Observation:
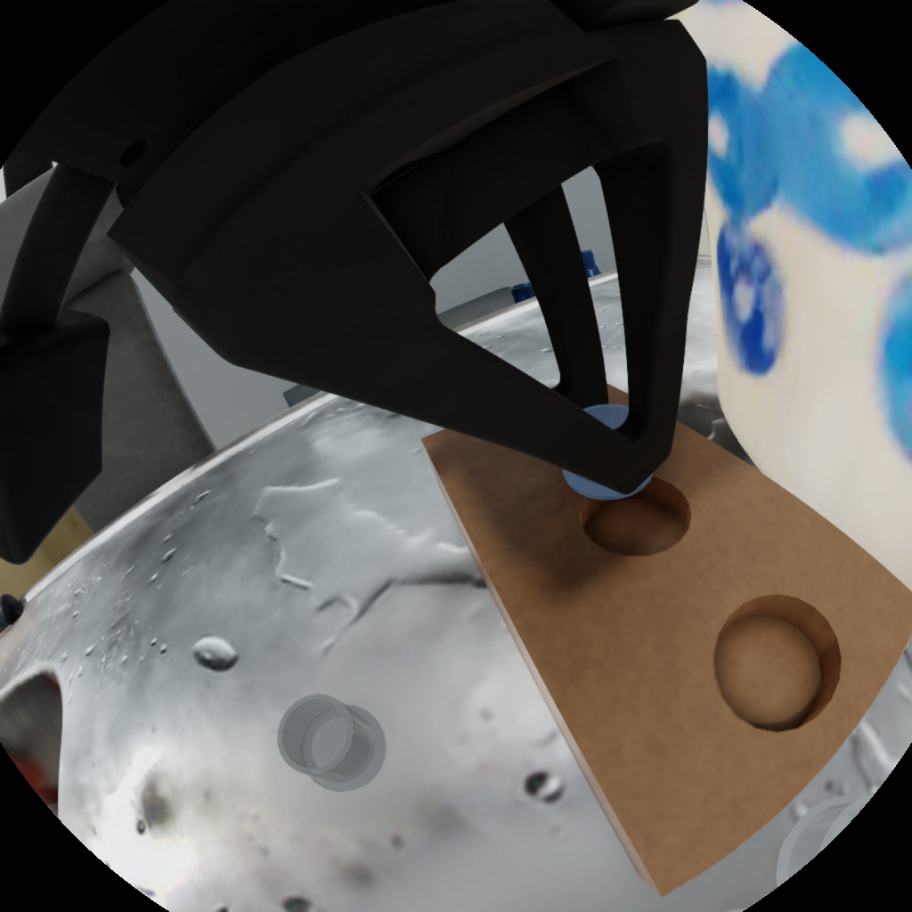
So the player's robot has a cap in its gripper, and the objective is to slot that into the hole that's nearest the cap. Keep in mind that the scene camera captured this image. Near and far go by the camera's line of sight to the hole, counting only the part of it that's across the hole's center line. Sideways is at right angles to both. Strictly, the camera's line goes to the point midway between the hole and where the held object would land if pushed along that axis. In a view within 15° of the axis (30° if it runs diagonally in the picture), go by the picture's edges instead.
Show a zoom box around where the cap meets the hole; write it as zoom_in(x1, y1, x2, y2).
zoom_in(470, 350, 720, 600)
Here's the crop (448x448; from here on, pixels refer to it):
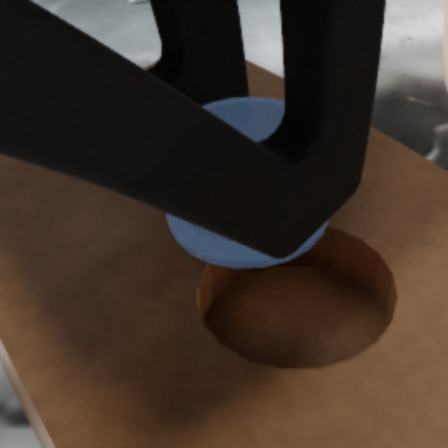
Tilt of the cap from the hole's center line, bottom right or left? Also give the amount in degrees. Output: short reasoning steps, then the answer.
Bottom at [249, 214]
10 mm back along its center line: [245, 152]
If it were straight, that would be at [246, 152]
The difference has a component of 0.9 px left
At about 7.64 px/mm, that's 0.9 / 7.64 = 0.1 mm
Its top leans asin(0.1 / 10) = 1° that way, so its bottom points right
So: right, 1 deg
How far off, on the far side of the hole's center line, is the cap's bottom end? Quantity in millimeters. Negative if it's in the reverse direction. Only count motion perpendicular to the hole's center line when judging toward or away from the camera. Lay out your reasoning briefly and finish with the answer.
Bottom at [249, 214], hole at [297, 288]
Gap along the axis ≈ 0.9 mm
Pushed straight in, it lands at [249, 219]
Its miss has a component of 69.2 px farther from the camera
Scale that way ≈ 5.13 px/mm
Offset = 69.2 / 5.13 = 13.5 mm
So: 13.5
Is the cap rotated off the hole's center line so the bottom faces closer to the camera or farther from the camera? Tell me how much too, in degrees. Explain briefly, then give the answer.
If it were straight, the cap would be seen about 52° from end-on
It's seen about 53° from end-on
Its top leans 53 - 52 = 1° farther from the camera, so its bottom points closer to the camera
So: closer, 1 deg
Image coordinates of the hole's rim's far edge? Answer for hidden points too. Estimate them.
[294, 222]
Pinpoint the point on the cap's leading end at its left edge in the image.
[167, 216]
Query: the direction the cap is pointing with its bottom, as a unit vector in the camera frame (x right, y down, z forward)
[0.28, 0.82, 0.51]
